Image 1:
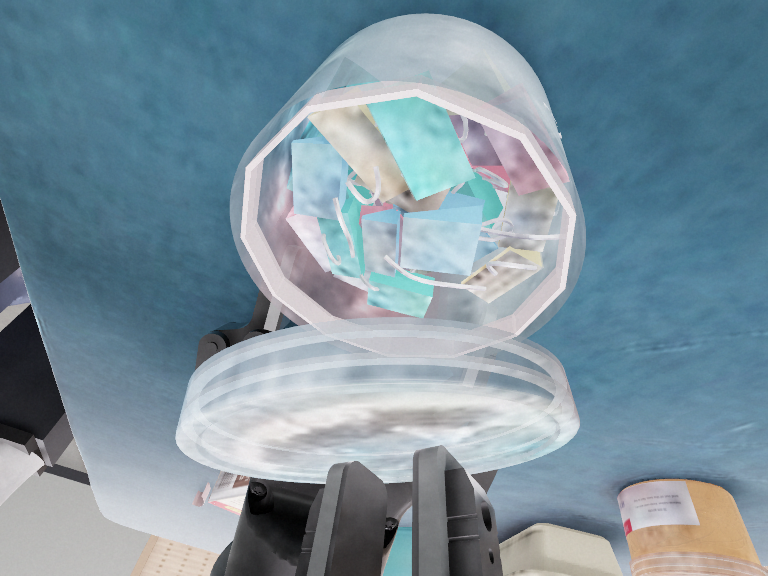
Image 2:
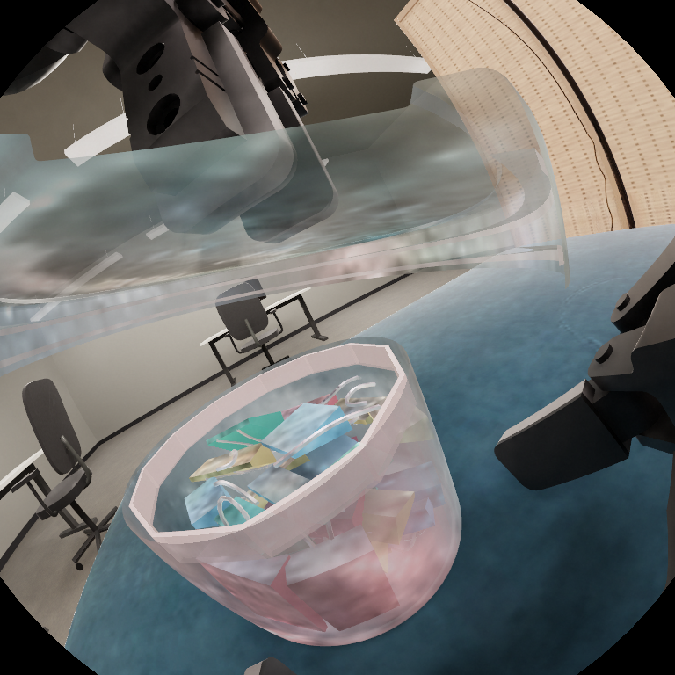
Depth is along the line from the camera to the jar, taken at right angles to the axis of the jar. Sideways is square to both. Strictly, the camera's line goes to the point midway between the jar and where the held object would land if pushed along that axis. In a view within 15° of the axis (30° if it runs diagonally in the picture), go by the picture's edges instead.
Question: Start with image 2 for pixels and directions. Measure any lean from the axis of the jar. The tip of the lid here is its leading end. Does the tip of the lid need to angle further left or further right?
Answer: Further right

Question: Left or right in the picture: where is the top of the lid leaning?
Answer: Right

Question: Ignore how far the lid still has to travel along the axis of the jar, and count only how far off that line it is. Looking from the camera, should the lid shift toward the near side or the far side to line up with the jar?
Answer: Far side

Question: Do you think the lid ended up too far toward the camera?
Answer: Yes

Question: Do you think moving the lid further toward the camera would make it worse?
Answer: Yes

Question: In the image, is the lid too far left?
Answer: No

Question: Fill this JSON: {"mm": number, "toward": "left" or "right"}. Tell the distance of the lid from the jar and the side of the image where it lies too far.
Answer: {"mm": 11.0, "toward": "right"}
